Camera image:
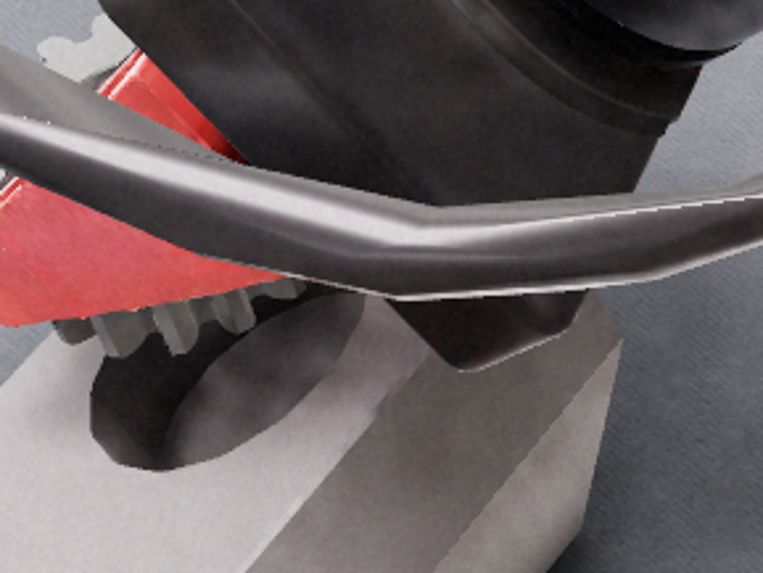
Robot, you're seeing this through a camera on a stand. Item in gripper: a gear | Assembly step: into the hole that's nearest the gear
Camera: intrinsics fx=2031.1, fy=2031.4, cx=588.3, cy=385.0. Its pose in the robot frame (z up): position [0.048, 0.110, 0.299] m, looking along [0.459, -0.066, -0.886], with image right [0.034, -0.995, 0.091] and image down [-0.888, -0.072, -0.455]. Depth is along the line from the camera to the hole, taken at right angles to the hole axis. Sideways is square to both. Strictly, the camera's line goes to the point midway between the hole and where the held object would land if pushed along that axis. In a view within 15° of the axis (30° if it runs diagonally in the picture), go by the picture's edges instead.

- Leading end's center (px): [190, 251]
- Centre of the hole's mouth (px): [226, 339]
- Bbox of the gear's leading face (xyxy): [38, 152, 344, 359]
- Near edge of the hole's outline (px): [289, 413]
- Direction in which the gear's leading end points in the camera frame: [0.19, 0.72, 0.67]
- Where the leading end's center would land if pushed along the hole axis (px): [220, 285]

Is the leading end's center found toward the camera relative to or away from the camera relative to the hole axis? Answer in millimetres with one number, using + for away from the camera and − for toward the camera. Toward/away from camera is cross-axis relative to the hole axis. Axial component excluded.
+11.0

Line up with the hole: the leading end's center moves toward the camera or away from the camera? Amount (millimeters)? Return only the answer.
Toward, 11.0 mm

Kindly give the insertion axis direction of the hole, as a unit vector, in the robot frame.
[-0.24, -0.52, -0.82]

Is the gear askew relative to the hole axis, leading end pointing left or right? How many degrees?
Left, 14.2 deg

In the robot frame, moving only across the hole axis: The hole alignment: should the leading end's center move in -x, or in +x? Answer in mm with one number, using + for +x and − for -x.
-10.5

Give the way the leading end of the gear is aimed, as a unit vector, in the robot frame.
[-0.32, -0.29, -0.90]
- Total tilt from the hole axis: 15.2 deg
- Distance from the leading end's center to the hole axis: 11.7 mm
